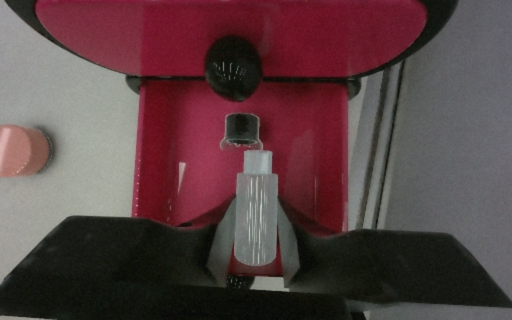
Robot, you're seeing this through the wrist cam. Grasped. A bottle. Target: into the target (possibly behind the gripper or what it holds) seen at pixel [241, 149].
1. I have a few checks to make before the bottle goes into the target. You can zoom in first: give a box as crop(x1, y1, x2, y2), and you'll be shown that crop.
crop(190, 140, 310, 260)
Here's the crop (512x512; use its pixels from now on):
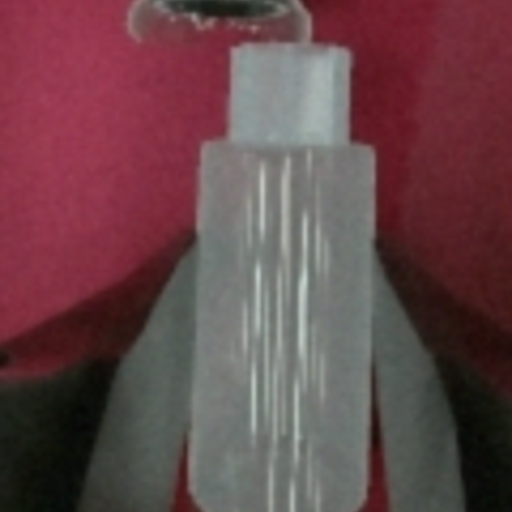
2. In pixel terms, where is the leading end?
(291, 49)
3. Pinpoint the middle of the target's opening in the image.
(220, 38)
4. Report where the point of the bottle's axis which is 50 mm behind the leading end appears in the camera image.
(283, 292)
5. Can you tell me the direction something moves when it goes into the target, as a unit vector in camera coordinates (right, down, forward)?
[0.03, -1.00, 0.06]
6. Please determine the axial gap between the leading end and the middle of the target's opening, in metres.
0.0021 m
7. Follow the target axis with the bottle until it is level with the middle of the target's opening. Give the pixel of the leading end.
(291, 39)
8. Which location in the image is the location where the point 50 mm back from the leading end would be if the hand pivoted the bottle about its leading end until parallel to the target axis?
(284, 293)
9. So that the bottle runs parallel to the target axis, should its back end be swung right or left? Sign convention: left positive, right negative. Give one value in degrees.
0
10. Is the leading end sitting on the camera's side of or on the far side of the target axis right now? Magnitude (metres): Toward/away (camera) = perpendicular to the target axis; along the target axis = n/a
Unclear from this view: somewhere between 0.0270 m to the camera's side and 0.0010 m to the far side. A closer look or another angle would help.
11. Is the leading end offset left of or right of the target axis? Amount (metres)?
right, 0.0148 m
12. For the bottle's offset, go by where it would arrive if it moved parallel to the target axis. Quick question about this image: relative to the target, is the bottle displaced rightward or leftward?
It's displaced rightward.
